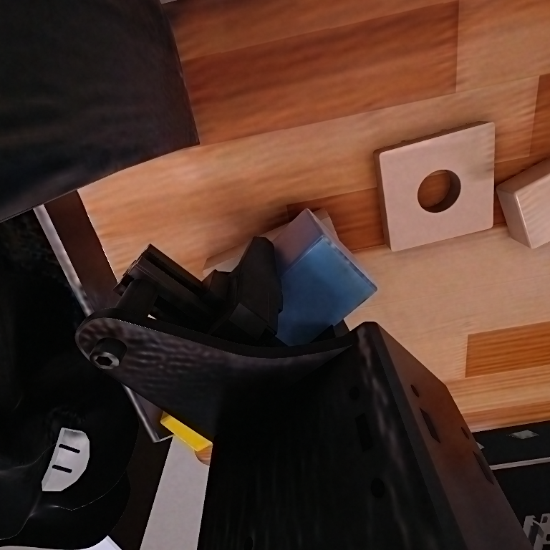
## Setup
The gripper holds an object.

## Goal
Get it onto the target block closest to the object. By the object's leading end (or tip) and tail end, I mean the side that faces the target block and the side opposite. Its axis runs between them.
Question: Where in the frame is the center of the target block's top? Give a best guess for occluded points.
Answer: (277, 272)

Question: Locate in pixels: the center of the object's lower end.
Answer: (276, 282)

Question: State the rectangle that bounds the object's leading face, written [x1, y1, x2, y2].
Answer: [201, 206, 354, 345]

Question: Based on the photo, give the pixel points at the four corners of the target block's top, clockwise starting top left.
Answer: (200, 270), (330, 215), (352, 274), (231, 321)

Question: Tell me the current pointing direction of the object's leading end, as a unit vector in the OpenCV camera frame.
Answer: [-0.10, -0.45, 0.89]

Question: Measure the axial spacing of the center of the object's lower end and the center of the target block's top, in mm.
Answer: 10.4

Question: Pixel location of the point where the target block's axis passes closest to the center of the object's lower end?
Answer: (277, 283)

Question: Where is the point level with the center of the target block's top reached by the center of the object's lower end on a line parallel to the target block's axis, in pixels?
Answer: (276, 271)

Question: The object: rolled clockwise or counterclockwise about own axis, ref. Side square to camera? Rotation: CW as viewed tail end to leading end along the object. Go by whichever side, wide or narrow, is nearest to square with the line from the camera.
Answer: Counterclockwise

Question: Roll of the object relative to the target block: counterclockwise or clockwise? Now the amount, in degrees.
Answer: 21° counterclockwise

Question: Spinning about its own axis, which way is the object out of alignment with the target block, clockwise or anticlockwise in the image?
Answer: It's out anticlockwise.

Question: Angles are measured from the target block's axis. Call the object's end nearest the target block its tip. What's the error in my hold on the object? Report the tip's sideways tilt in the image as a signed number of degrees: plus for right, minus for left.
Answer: -4°
